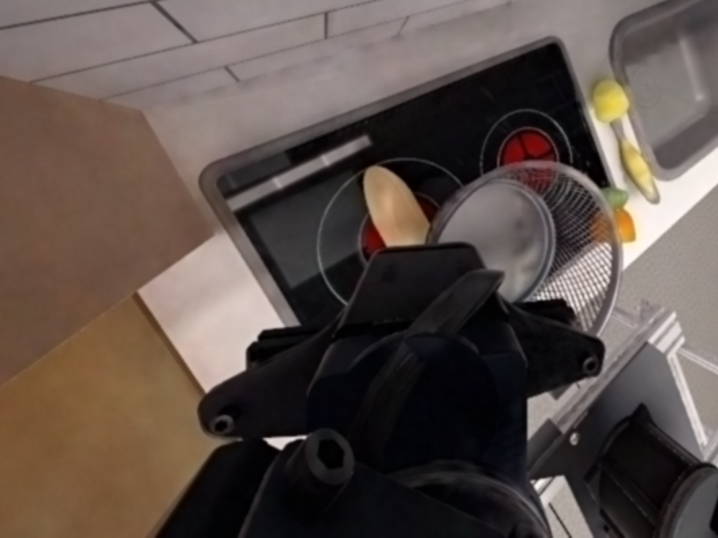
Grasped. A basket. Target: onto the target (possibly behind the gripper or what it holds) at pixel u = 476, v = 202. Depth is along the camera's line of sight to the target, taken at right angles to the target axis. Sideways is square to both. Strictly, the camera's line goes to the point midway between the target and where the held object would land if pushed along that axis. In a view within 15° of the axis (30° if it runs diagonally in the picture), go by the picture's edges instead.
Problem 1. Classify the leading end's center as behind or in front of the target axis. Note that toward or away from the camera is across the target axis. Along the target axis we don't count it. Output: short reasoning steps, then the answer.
Leading end at (492, 245), target at (476, 202)
Gap along the axis ≈ 51.7 mm
Pushed straight on, it lands at (460, 229)
Its miss has a component of 4.5 px toward the viewer
Scale that way ≈ 1.2 px/mm
Offset = 4.5 / 1.2 = 3.8 mm
Answer: In front
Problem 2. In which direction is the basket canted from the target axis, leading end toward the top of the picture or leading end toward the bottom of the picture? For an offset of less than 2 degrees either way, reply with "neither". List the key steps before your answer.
Leading end at (492, 245)
50 mm back along its center line: (535, 277)
If it were straight, that would be at (540, 270)
The difference has a component of 8.4 px toward the bottom of the picture
At about 2.21 px/mm, that's 8.4 / 2.21 = 3.8 mm
Its back end leans asin(3.8 / 50) = 4° that way, so its leading end points toward the top of the picture
Answer: Up
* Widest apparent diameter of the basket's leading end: 143 px
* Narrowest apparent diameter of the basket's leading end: 121 px
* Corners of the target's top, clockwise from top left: (209, 176), (557, 39), (623, 217), (362, 429)
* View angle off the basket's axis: 30 degrees
